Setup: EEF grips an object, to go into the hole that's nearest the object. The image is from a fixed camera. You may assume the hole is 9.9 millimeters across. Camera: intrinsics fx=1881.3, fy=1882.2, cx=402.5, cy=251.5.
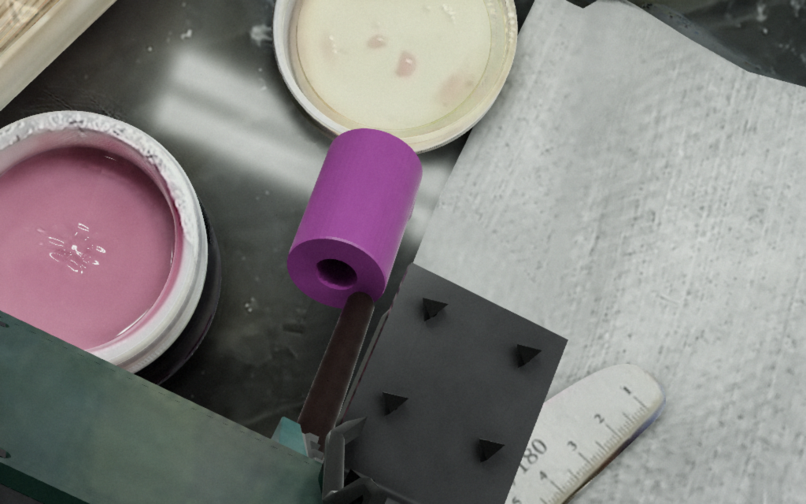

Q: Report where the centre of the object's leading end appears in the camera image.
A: [362, 298]
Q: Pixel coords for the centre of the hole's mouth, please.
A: [335, 274]
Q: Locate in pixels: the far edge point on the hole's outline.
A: [331, 288]
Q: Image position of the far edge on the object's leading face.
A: [359, 306]
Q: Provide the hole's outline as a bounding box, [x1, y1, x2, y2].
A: [314, 258, 357, 289]
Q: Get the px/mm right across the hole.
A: 4.4
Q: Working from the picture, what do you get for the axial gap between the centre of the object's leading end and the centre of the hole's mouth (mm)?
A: 1
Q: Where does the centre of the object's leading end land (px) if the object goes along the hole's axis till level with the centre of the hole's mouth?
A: [363, 295]
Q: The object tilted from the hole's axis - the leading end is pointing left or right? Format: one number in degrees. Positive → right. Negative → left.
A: +1
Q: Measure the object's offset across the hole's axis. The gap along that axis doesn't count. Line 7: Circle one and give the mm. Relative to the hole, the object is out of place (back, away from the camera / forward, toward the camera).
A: Back, away from the camera, 4 mm
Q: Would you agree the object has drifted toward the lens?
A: No
